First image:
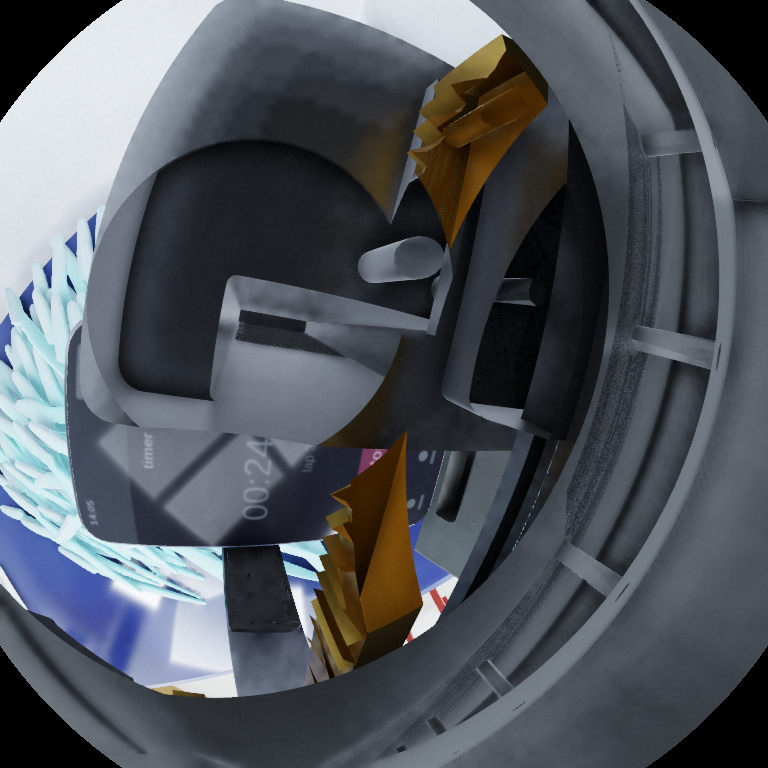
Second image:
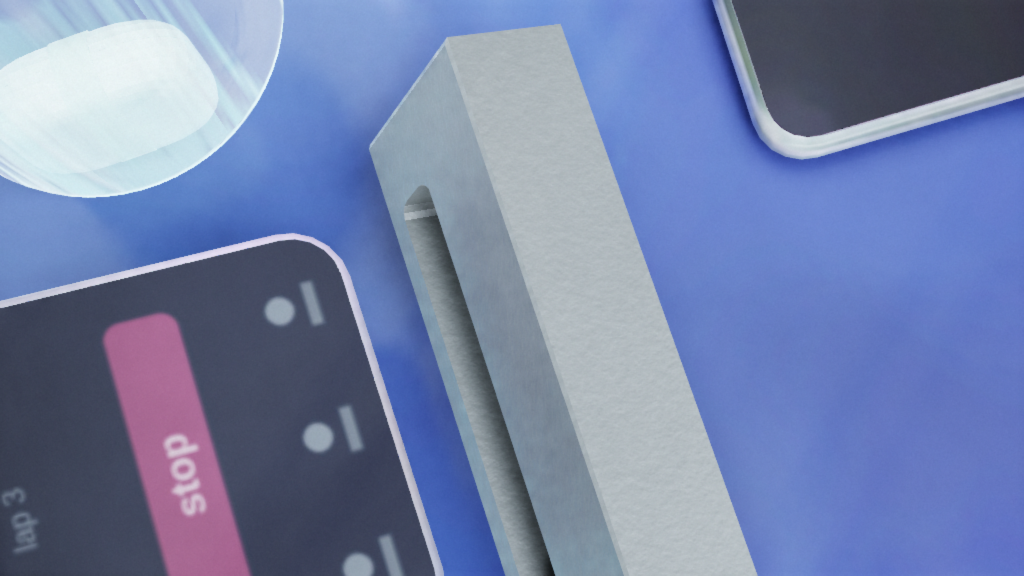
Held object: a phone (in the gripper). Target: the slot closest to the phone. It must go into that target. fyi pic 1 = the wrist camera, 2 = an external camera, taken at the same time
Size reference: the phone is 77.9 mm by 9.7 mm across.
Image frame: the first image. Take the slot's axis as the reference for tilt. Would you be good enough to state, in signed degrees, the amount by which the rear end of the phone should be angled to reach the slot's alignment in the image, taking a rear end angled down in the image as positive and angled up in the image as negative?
+5°
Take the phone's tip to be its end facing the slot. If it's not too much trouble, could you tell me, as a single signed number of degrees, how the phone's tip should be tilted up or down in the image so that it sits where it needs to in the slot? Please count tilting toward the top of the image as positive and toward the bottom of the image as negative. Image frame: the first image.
+5°
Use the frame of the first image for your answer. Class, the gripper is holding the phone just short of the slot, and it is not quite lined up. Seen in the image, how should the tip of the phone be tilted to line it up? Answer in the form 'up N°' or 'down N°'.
up 5°
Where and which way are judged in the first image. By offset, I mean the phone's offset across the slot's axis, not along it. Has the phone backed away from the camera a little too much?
Yes
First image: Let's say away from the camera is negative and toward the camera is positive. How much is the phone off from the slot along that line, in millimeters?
-3.3 mm
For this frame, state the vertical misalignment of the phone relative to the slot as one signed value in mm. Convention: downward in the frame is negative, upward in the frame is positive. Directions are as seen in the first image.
+1.4 mm
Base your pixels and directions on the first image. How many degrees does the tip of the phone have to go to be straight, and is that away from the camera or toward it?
10°, away from the camera
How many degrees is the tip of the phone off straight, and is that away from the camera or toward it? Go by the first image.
10°, toward the camera
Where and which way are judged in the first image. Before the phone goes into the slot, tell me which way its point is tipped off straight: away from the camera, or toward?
Toward
